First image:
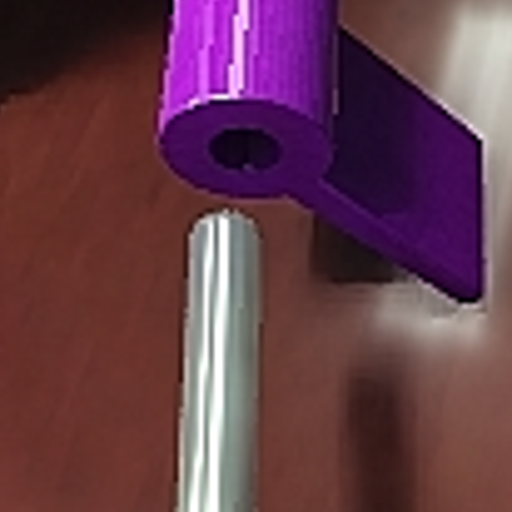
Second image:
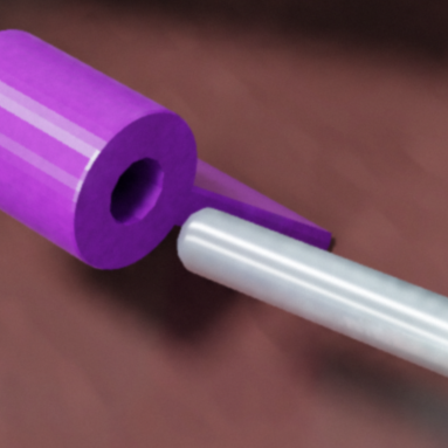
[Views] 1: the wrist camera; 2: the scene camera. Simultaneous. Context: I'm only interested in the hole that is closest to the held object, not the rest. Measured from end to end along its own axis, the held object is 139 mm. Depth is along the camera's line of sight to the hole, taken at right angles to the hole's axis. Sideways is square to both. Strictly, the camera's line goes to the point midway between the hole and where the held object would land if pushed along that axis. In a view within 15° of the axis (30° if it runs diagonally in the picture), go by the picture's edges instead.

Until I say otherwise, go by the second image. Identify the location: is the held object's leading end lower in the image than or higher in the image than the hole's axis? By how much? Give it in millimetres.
lower, 1.5 mm
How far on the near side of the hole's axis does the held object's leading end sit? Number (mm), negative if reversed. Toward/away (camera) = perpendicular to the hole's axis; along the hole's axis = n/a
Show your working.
The second image: leading end at (192, 235), hole at (137, 191)
The first image: leading end at (225, 225), hole at (245, 150)
Let g be the gap along the axis, d the offset away from the second image's camera, and s the offset downward in the second image
s ≈ 1.5 mm
In the second image it looks 10.2 mm out along the axis: 0.8 g + 0.59 d = 10.2
In the first image it looks -1.9 mm across the axis (right is positive): 0.63 d - 0.78 s = -1.9
Solving: g = 13.6 mm, d = -1.2 mm
So: 1.2
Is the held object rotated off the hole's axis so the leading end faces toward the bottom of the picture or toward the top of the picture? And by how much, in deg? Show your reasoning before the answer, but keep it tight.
Leading end at (192, 235)
30 mm back along its center line: (351, 298)
If it were straight, that would be at (346, 327)
The difference has a component of 26.7 px toward the top of the picture
At about 7.31 px/mm, that's 26.7 / 7.31 = 3.7 mm
Its back end leans asin(3.7 / 30) = 7° that way, so its leading end points toward the bottom of the picture
So: down, 7 degrees
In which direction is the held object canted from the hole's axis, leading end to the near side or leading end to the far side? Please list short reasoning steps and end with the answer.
If it were straight, the held object would be seen about 55° from end-on
It's seen about 51° from end-on
Its back end leans 55 - 51 = 4° to the near side, so its leading end points to the far side
So: far side
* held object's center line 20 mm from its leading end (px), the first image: (222, 336)
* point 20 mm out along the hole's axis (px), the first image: (235, 264)
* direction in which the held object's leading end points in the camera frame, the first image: [0.05, -0.85, 0.53]
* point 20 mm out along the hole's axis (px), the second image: (233, 248)
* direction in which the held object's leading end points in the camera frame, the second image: [-0.72, -0.23, 0.66]
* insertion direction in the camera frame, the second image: [-0.70, -0.36, 0.61]
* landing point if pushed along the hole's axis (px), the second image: (128, 197)
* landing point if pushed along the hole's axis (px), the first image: (232, 149)
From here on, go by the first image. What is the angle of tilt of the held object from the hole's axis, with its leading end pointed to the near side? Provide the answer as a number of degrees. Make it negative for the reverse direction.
-8
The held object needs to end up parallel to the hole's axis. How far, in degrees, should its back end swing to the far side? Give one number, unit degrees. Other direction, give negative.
8
